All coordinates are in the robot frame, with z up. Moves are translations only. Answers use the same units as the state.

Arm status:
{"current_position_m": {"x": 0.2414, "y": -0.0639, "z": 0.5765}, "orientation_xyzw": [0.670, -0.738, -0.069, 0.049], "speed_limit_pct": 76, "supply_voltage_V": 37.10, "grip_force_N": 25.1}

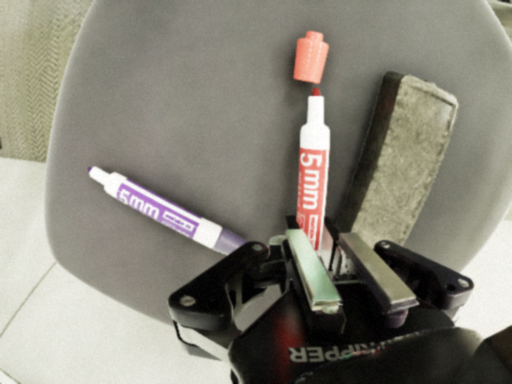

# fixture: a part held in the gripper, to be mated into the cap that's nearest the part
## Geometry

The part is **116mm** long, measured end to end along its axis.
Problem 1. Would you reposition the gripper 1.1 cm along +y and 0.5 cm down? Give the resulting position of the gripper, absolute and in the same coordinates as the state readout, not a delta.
{"x": 0.2414, "y": -0.0529, "z": 0.5715}
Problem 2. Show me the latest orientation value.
[0.670, -0.738, -0.069, 0.049]
